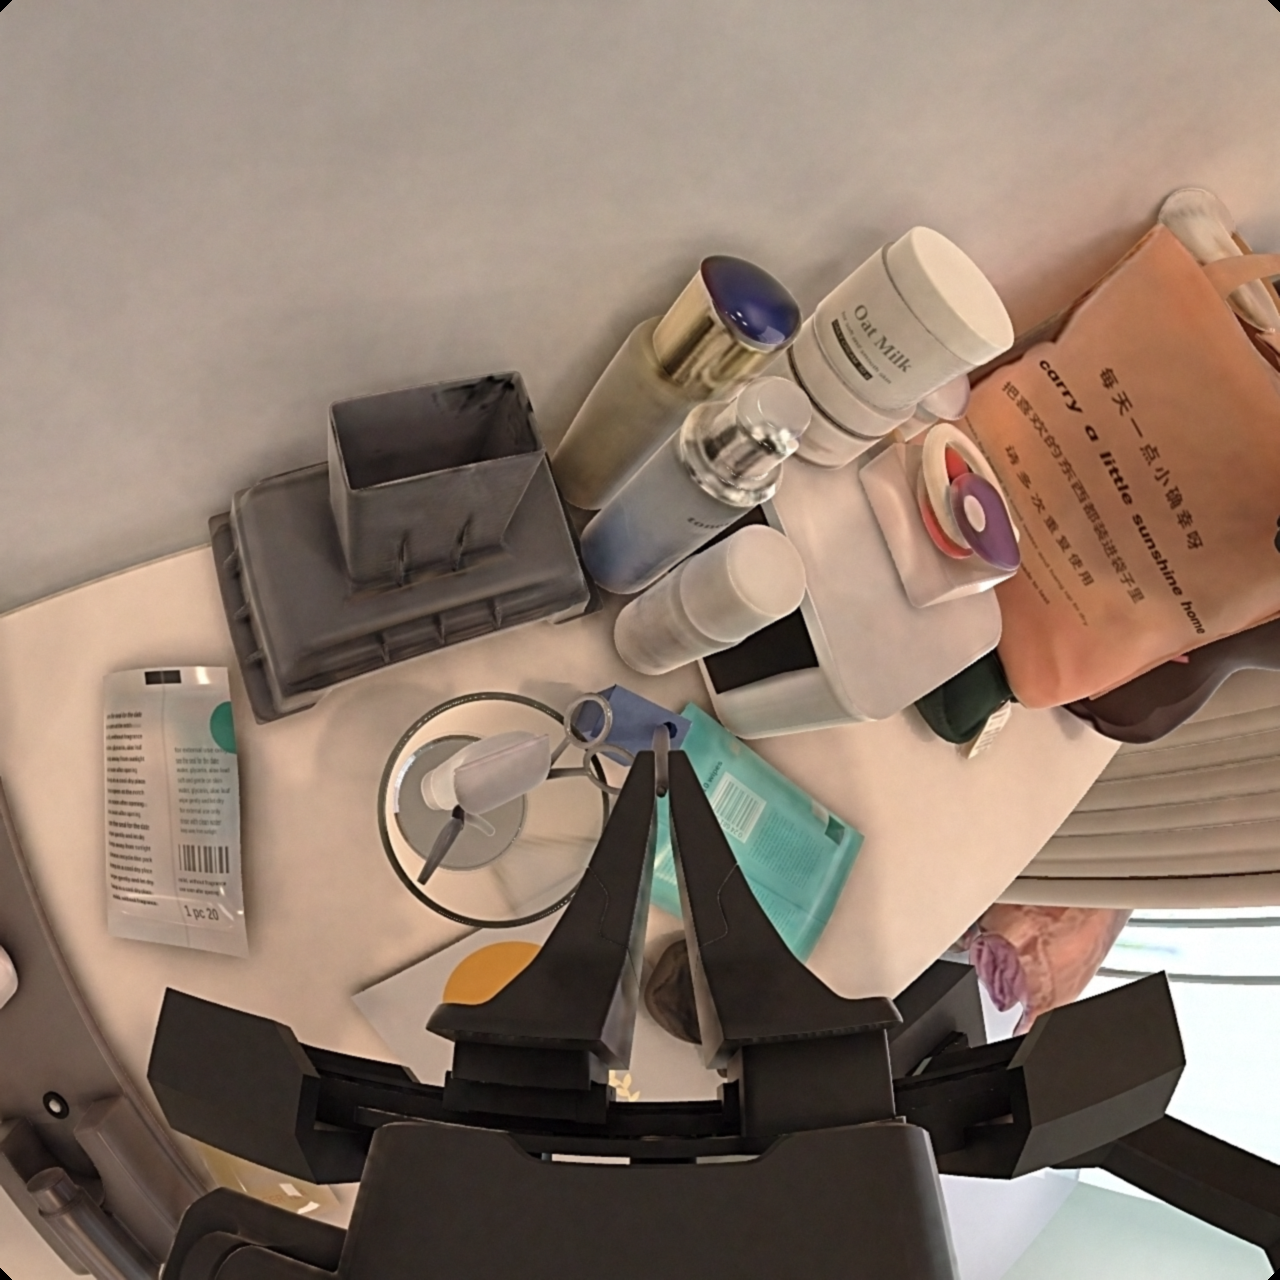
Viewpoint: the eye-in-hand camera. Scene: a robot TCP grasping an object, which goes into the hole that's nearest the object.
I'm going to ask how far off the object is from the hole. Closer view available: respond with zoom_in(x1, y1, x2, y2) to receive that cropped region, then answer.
zoom_in(610, 670, 710, 770)
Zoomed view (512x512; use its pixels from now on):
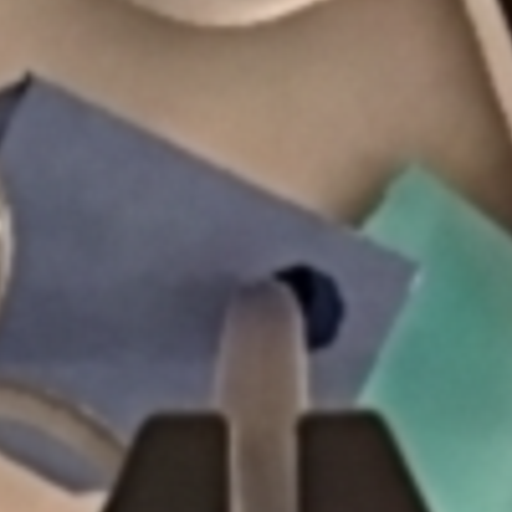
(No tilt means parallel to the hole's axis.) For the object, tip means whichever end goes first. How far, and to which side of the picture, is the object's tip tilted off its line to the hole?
3.9° to the right
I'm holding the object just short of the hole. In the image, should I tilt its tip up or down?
Down
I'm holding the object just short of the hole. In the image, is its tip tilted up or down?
Up
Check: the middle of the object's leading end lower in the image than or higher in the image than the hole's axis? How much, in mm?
0 mm
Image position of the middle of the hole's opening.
[301, 309]
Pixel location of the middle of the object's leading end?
[265, 310]
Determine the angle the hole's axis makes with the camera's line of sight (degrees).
5.8°
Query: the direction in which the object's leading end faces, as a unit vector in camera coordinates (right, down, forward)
[0.03, 0.01, 1.00]
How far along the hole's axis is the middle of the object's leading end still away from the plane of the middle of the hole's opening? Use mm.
Can't tell exactly from nearly end-on: roughly 0 to 15 mm. A side view would settle it.
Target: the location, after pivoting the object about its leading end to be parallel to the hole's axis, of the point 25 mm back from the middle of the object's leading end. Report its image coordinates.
[290, 332]
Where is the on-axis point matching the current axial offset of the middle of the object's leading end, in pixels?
[303, 311]
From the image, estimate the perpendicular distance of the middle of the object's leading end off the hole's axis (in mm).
3 mm
